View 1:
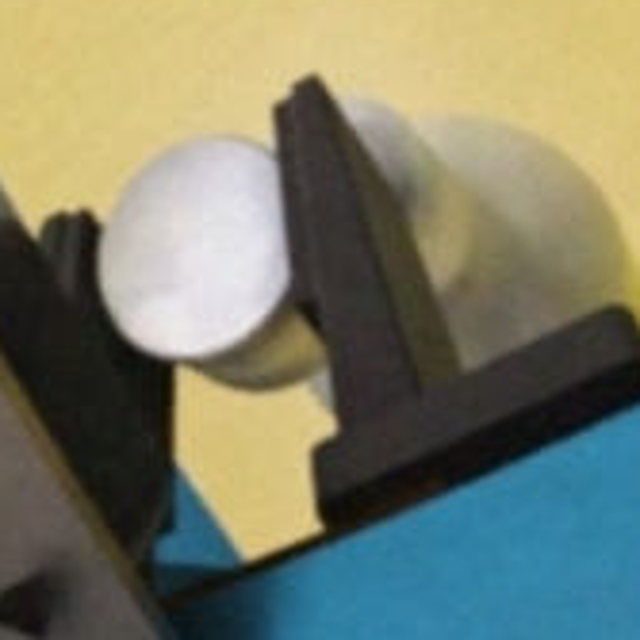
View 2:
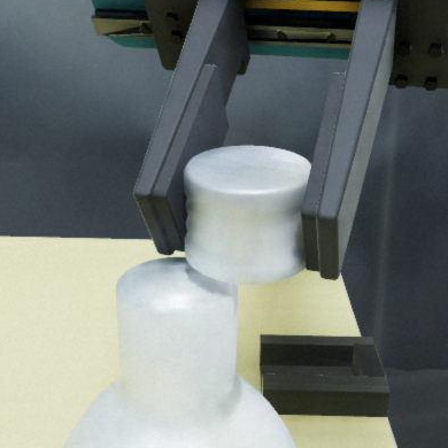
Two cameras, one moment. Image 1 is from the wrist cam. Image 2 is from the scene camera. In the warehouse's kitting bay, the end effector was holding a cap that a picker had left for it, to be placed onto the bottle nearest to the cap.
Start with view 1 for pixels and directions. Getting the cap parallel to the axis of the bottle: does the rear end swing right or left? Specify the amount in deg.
Right, 1°
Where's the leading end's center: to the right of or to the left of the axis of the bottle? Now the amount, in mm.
Left, 8.1 mm
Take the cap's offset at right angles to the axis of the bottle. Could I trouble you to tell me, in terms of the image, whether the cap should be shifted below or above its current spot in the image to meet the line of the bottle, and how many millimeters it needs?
Above, 15.3 mm
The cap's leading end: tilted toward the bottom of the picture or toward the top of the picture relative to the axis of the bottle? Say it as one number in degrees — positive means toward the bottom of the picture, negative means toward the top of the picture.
1
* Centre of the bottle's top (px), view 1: (335, 185)
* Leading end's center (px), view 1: (270, 290)
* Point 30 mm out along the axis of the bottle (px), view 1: (246, 107)
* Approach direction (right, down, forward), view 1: [0.36, 0.31, 0.88]
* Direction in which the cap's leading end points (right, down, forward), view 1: [0.37, 0.33, 0.87]
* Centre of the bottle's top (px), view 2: (177, 284)
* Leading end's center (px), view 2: (247, 255)
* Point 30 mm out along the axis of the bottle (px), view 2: (175, 155)
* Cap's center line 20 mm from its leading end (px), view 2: (249, 175)
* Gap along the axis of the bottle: 3.6 mm
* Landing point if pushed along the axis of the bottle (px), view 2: (247, 270)
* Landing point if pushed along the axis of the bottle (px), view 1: (281, 297)
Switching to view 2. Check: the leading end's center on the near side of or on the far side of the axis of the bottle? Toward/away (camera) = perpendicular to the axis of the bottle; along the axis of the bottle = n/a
Far side
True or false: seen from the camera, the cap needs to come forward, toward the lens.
True
